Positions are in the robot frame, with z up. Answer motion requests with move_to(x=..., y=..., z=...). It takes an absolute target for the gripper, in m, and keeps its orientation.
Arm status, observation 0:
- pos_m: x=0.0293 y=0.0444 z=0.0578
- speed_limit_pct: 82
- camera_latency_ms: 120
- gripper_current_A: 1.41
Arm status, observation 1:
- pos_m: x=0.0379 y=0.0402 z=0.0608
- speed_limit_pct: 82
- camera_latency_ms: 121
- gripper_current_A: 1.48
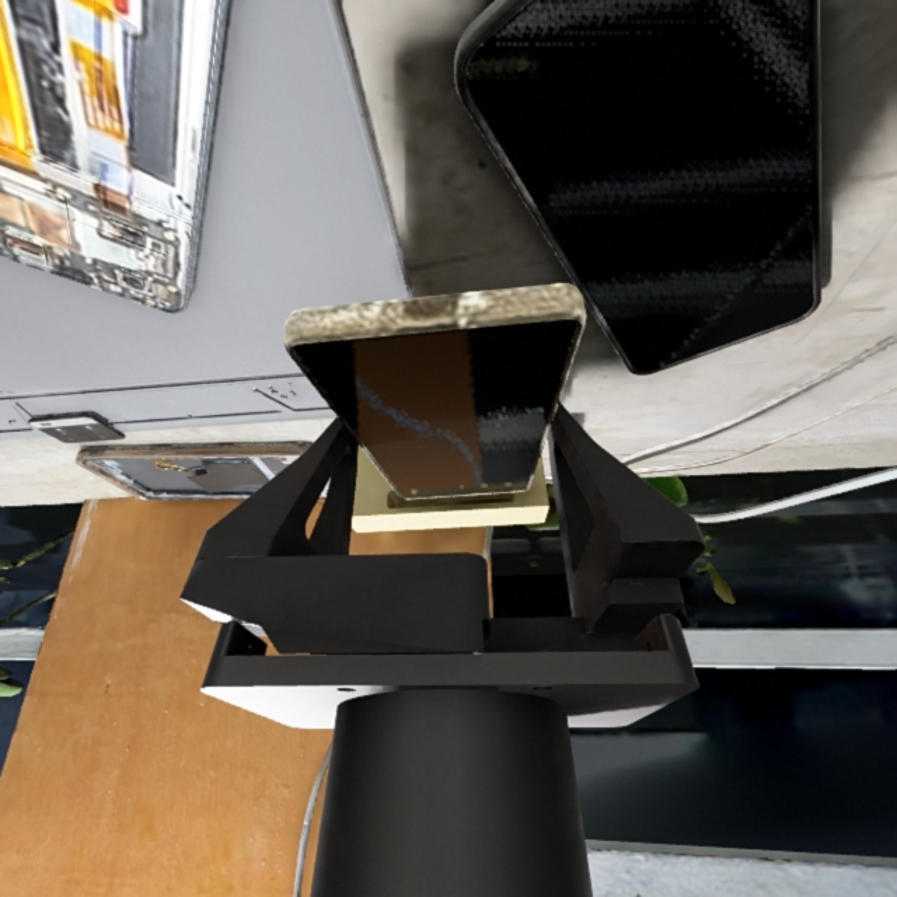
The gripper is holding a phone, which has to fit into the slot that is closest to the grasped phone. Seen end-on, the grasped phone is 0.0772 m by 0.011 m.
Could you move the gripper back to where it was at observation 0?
move_to(x=0.0293, y=0.0444, z=0.0578)
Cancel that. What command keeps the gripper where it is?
move_to(x=0.0379, y=0.0402, z=0.0608)
